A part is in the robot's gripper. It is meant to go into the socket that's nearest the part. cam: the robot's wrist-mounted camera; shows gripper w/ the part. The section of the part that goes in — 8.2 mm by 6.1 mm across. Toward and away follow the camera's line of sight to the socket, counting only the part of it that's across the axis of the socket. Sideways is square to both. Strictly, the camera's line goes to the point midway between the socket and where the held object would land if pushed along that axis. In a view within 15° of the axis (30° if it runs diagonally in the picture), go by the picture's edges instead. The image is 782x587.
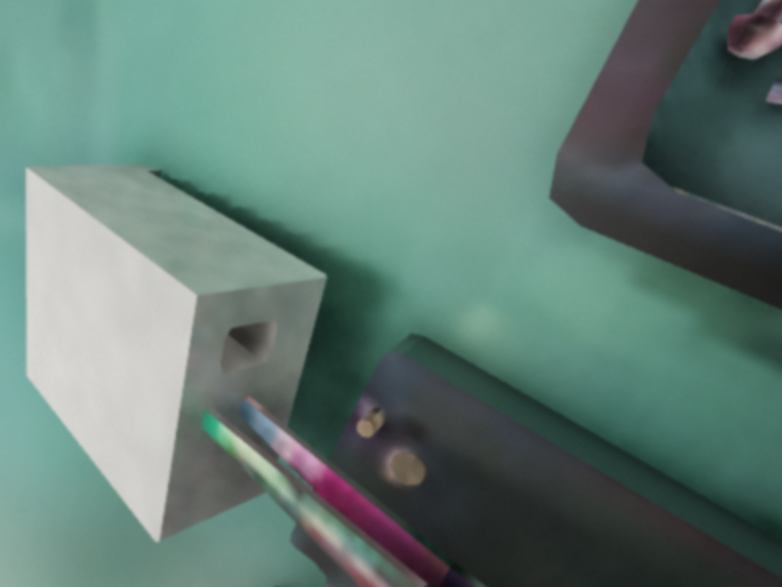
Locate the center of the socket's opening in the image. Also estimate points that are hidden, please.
[249, 346]
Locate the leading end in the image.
[226, 411]
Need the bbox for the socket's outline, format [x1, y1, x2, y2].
[218, 318, 279, 376]
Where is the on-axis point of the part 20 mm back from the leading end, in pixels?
[320, 496]
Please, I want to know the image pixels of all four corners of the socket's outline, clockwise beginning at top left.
[226, 328], [279, 318], [269, 362], [218, 376]
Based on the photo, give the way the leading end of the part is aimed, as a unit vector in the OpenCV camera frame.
[-0.66, -0.49, 0.57]
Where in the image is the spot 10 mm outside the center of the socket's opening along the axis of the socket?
[295, 382]
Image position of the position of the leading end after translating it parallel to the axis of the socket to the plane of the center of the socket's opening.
[222, 408]
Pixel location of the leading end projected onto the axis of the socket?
[253, 350]
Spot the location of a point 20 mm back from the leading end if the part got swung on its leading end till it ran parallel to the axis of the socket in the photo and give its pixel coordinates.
[319, 496]
